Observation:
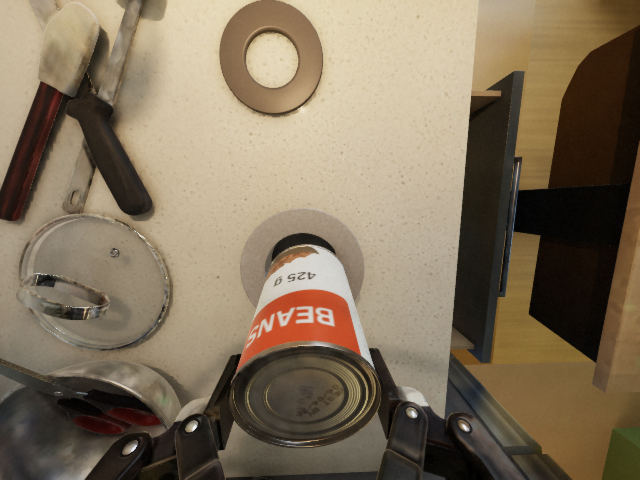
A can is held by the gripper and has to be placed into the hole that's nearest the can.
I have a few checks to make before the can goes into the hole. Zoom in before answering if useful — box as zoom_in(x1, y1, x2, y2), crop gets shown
zoom_in(170, 170, 440, 440)
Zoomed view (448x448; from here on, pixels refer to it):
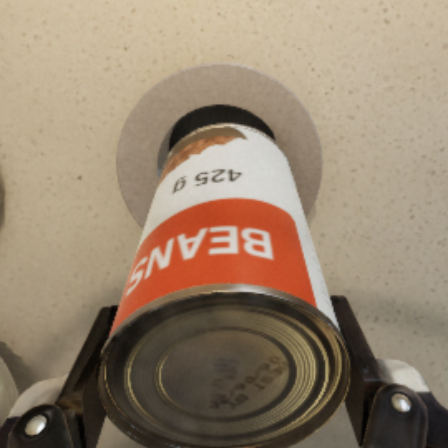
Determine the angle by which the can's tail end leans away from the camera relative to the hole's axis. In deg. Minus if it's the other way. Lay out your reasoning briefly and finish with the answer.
If it were straight, the can would be seen about 19° from end-on
It's seen about 32° from end-on
Its tail end leans 32 - 19 = 13° further from the camera, so its leading end points nearer to the camera
So: 13
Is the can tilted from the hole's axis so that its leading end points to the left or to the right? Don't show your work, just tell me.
Left
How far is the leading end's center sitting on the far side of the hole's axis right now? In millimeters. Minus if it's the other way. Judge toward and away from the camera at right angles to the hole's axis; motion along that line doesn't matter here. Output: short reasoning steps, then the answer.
Leading end at (227, 183), hole at (220, 167)
Gap along the axis ≈ 12.5 mm
Pushed straight in, it lands at (227, 176)
Its miss has a component of 8.8 px further from the camera
Scale that way ≈ 1.6 px/mm
Offset = 8.8 / 1.6 = 5.5 mm
So: 5.5
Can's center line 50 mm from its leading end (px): (226, 243)
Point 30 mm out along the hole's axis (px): (218, 183)
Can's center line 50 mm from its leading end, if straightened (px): (224, 220)
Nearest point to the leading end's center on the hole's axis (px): (219, 173)
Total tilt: 13 deg
